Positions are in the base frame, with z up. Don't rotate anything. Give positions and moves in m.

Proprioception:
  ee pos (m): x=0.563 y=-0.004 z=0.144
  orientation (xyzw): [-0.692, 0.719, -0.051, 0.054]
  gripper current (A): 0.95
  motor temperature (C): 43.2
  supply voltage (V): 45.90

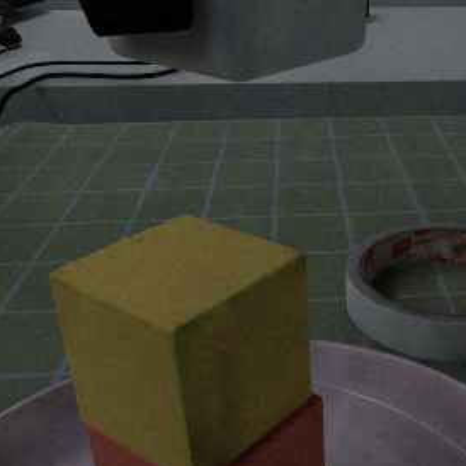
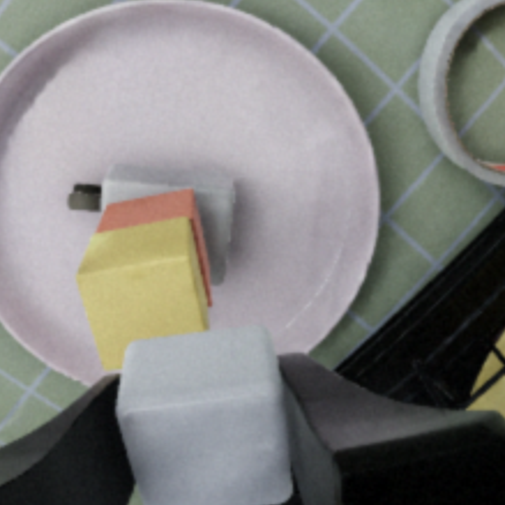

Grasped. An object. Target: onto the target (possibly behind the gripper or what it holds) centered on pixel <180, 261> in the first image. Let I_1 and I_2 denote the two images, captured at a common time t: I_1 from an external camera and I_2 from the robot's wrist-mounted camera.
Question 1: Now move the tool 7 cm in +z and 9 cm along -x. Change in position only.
x=-0.090 y=0.000 z=0.070

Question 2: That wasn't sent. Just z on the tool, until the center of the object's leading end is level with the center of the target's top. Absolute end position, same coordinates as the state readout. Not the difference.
x=0.563 y=-0.004 z=0.109
